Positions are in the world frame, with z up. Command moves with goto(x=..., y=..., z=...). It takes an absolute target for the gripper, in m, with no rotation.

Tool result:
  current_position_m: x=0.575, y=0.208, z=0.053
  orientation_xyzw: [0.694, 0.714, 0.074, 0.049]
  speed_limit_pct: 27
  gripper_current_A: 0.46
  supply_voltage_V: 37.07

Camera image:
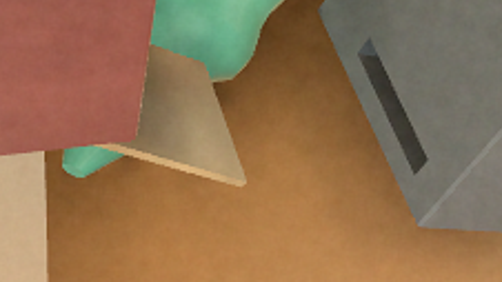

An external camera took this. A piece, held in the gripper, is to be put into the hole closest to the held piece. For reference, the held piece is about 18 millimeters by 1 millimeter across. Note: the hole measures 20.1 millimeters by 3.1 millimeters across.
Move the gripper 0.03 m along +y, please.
goto(x=0.575, y=0.238, z=0.053)
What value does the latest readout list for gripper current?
0.46 A
